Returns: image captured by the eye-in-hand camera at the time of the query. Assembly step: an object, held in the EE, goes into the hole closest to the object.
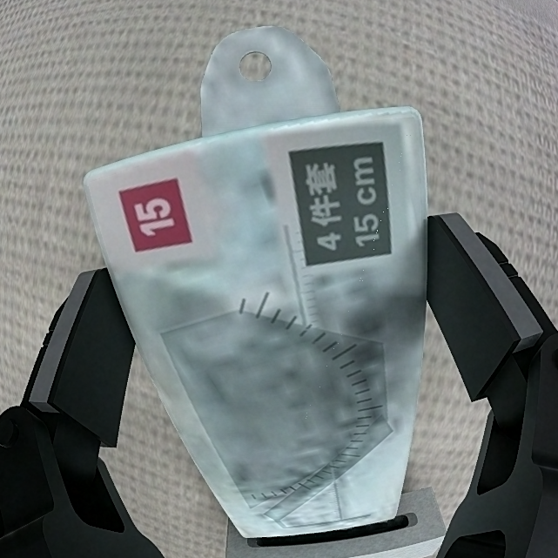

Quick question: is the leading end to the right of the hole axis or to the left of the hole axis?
left

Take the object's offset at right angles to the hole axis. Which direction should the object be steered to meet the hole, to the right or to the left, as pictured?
It should be steered to the right.

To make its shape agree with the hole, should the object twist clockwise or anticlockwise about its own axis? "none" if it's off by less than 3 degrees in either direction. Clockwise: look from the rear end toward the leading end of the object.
none

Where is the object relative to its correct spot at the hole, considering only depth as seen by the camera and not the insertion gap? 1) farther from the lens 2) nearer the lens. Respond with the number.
1

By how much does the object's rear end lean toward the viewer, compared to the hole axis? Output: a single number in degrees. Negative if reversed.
-2

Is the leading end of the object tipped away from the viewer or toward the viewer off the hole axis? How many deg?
toward, 2 degrees

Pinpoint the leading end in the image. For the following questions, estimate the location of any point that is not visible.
[318, 527]

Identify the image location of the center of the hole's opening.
[332, 534]

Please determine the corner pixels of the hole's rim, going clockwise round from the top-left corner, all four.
[256, 534], [406, 514], [409, 526], [256, 546]

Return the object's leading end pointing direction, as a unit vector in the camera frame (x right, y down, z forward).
[0.14, 0.91, 0.38]

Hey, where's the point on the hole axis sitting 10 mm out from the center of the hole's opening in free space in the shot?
[332, 528]

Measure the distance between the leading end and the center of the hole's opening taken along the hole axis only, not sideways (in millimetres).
5.4 mm

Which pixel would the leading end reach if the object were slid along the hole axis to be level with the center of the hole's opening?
[319, 530]

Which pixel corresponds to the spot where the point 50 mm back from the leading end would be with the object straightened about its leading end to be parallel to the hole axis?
[310, 487]

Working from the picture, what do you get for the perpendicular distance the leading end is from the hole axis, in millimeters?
7.3 mm
